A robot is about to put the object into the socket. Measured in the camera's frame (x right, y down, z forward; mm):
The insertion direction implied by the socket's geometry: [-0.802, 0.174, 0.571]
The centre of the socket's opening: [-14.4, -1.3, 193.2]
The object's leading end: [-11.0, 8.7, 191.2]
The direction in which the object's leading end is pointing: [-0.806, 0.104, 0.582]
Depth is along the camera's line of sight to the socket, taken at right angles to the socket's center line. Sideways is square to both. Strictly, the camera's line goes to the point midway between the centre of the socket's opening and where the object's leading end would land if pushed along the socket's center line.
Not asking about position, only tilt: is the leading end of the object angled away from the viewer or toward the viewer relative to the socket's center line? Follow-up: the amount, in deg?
away, 1 degree
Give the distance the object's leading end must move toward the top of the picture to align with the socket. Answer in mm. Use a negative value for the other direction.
10.5
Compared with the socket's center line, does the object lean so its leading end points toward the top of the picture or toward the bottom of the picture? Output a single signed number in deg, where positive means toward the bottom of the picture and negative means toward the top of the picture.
-4
